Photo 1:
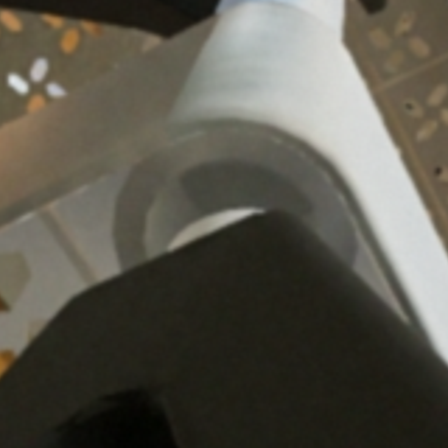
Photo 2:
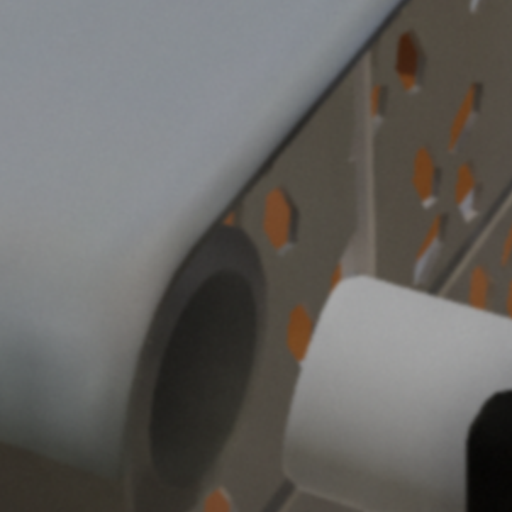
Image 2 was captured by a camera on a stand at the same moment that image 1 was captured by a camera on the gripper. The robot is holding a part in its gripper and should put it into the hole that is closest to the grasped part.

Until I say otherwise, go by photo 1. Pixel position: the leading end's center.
(257, 277)
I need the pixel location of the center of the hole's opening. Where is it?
(234, 245)
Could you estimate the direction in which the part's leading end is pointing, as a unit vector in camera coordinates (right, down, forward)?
[0.10, -0.70, 0.70]
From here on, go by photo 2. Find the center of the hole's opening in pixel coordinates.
(202, 378)
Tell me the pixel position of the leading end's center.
(315, 376)
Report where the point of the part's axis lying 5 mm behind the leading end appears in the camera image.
(397, 402)
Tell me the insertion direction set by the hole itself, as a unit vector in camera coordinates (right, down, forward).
[-0.85, -0.22, 0.48]
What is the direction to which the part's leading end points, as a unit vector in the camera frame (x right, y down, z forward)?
[-0.92, -0.27, 0.29]
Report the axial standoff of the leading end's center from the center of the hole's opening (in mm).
8 mm
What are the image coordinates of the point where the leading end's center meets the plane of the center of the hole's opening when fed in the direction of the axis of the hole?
(199, 341)
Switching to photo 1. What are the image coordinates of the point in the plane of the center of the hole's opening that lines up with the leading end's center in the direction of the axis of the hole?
(267, 228)
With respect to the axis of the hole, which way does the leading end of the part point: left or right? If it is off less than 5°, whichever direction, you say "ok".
ok
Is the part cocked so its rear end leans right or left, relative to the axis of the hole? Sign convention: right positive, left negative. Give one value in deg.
-1.2
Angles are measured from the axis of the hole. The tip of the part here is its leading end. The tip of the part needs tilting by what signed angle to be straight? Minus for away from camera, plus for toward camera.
-11.9°
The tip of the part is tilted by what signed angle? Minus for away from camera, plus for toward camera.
+11.9°
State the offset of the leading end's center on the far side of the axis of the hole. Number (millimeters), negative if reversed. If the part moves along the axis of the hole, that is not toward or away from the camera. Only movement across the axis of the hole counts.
-2
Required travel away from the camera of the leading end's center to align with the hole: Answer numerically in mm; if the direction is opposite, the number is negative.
2
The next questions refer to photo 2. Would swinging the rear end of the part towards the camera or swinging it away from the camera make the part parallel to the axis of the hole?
towards
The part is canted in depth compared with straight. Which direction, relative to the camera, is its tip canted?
Toward the camera
